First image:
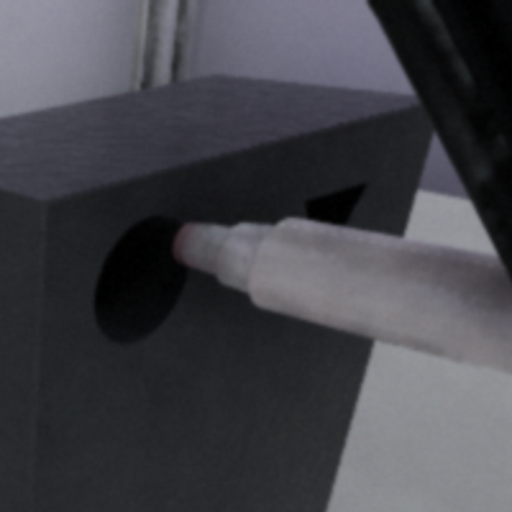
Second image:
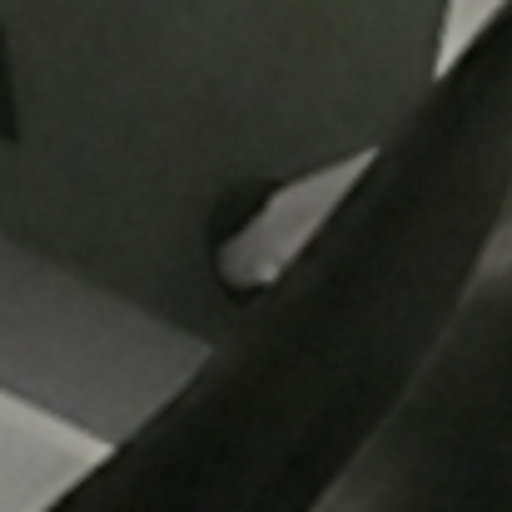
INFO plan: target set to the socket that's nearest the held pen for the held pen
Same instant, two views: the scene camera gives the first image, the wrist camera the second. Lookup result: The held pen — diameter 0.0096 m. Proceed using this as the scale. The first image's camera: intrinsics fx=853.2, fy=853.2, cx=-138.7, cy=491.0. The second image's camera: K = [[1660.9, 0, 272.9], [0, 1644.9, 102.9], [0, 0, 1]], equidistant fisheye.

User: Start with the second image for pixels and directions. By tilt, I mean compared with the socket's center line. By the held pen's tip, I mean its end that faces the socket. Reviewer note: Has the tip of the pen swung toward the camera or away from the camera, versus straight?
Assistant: The tip has swung 3° away from the camera.
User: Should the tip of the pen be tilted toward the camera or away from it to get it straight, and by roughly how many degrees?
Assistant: Toward the camera, 3°
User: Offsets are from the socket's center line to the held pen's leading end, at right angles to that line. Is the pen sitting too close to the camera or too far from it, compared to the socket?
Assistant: Too close
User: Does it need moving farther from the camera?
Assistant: Yes.
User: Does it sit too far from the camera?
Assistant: No.
